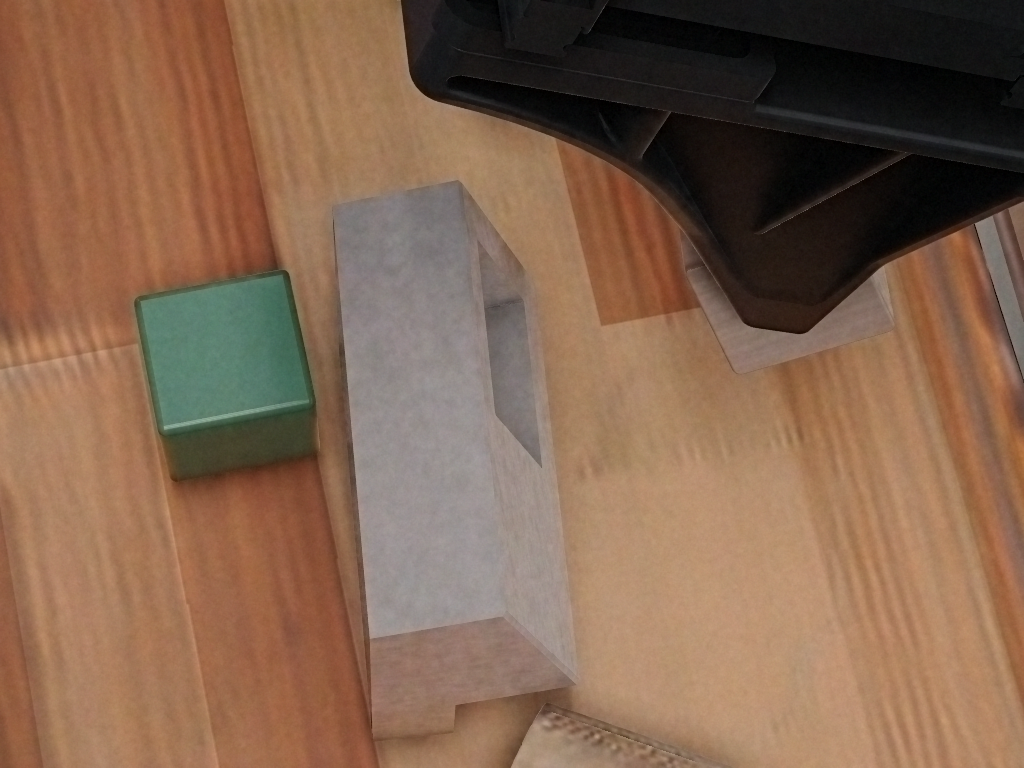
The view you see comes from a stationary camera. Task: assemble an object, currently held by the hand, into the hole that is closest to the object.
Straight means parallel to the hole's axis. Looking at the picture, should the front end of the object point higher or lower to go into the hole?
higher
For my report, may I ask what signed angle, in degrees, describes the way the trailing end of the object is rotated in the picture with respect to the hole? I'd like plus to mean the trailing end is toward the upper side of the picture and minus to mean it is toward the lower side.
+6°
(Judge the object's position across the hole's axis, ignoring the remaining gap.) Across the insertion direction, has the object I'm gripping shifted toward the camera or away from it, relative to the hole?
It has shifted away from the camera.
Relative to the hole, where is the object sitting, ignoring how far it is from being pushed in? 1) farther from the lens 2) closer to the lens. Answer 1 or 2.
1
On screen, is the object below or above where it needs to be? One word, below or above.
above
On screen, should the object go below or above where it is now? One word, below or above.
below
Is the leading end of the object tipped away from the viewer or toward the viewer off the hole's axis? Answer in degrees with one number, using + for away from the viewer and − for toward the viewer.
1
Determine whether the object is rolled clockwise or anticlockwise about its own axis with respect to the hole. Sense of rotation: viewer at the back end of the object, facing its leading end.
Clockwise
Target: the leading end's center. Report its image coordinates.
x=700, y=262
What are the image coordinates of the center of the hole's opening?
x=510, y=355
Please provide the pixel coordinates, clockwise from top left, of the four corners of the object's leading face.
x=665, y=147, x=717, y=254, x=735, y=377, x=682, y=271
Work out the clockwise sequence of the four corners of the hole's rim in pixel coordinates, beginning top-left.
x=476, y=238, x=523, y=300, x=542, y=468, x=495, y=414
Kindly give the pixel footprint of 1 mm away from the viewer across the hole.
1.2
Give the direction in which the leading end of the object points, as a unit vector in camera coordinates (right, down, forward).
[-0.93, 0.28, 0.23]
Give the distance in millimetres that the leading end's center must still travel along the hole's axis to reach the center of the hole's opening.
36.0 mm
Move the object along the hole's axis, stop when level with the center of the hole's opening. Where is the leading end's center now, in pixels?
x=501, y=301
